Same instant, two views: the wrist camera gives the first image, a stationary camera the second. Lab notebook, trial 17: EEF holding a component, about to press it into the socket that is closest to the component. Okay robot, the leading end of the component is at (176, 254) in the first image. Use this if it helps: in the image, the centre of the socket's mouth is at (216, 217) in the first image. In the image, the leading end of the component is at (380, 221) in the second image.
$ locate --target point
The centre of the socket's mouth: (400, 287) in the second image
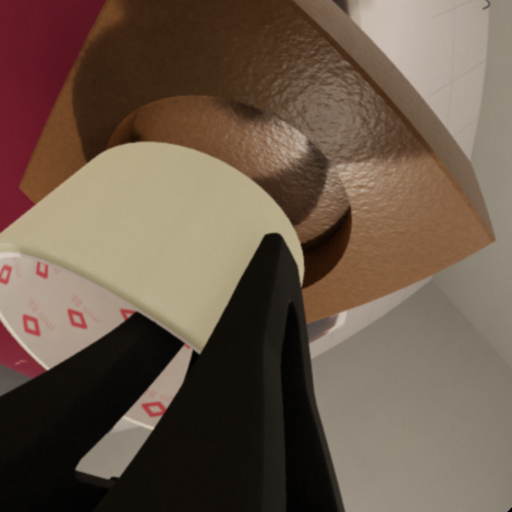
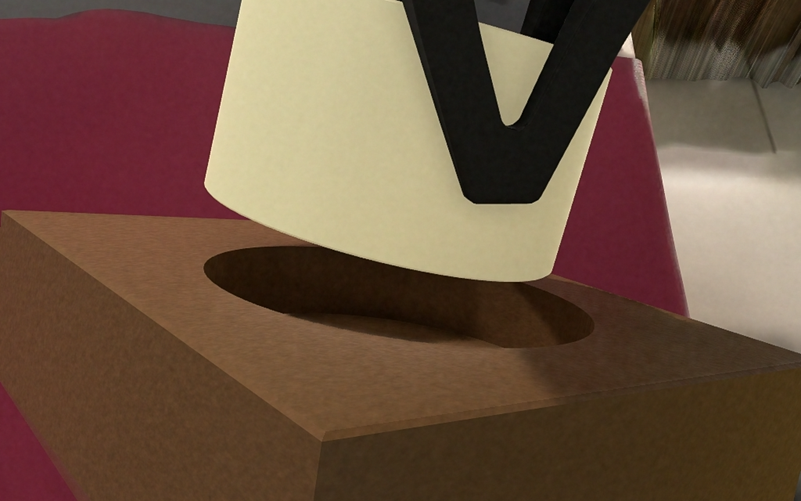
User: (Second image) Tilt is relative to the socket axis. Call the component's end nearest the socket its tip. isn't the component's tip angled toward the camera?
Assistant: no

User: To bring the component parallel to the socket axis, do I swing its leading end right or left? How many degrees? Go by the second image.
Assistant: 6° right

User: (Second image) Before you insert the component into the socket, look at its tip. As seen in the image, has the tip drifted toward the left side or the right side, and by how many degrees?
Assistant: The left side, 6 degrees

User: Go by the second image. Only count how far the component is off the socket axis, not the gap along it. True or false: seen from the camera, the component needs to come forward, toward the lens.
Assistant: True

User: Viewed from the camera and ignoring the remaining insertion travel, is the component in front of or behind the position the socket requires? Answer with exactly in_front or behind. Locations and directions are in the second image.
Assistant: behind
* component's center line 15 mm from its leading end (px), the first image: (157, 284)
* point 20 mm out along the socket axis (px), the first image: (192, 260)
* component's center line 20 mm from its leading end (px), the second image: (400, 141)
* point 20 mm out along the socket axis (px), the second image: (413, 202)
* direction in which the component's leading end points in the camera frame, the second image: [-0.25, 0.95, 0.21]
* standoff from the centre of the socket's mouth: 13 mm
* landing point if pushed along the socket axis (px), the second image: (372, 274)
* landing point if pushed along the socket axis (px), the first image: (192, 228)

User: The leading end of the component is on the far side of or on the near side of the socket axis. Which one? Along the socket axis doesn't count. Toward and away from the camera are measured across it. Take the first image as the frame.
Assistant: far side

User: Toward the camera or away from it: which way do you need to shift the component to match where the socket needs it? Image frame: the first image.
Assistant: Toward

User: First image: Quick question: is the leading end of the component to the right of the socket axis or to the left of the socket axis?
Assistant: left

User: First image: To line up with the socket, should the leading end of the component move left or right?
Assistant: right
